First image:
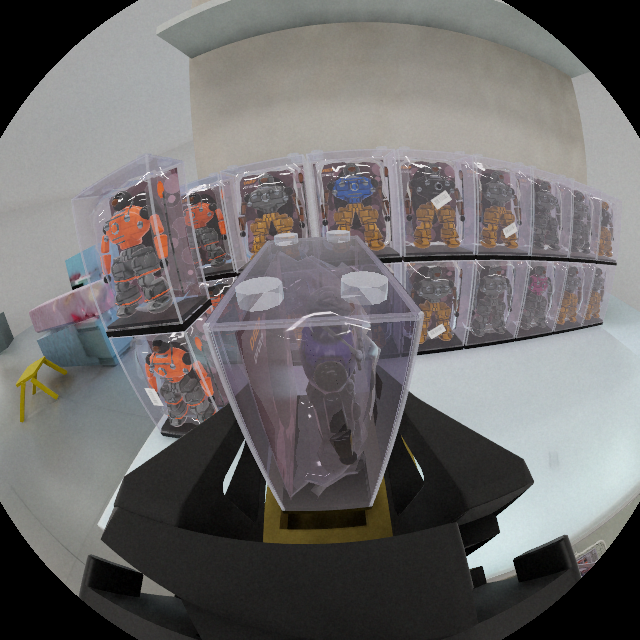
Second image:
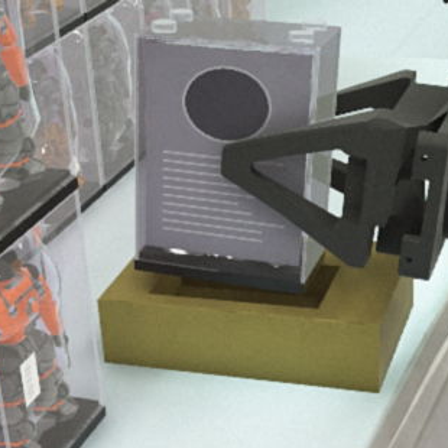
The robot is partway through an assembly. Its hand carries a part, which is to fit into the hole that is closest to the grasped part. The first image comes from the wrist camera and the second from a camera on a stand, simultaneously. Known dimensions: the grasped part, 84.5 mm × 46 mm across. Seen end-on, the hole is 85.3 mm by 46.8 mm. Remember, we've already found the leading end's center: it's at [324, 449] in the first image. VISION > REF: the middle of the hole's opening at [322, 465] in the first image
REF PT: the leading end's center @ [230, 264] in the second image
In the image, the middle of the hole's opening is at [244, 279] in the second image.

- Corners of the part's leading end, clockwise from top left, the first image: [290, 401], [353, 398], [371, 509], [283, 513]
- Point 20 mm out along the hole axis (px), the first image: [318, 447]
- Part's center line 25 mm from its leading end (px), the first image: [322, 426]
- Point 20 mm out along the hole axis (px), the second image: [242, 242]
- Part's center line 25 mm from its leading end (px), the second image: [232, 216]
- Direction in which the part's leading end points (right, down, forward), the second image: [0.01, 0.89, 0.46]
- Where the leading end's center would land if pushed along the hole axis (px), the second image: [231, 276]
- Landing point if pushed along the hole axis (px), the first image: [325, 455]
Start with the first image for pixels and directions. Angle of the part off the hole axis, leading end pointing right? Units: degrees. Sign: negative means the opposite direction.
-3
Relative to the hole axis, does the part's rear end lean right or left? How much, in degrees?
3° right
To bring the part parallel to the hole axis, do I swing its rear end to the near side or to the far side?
Far side
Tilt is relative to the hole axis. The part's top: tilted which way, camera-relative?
Toward the camera.
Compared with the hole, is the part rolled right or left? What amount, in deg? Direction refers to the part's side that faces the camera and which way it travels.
1° right
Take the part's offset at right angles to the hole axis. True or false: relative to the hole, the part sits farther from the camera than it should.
True
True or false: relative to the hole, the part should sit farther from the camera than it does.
False
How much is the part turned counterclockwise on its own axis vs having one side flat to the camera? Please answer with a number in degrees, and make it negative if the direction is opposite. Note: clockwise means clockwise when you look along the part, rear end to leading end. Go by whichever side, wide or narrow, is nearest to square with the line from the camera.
-1
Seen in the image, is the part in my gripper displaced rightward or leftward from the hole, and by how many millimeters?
Rightward, 3.1 mm
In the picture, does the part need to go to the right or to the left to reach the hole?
It needs to go to the left.
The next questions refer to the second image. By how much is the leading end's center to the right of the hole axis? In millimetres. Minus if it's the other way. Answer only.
-6.5
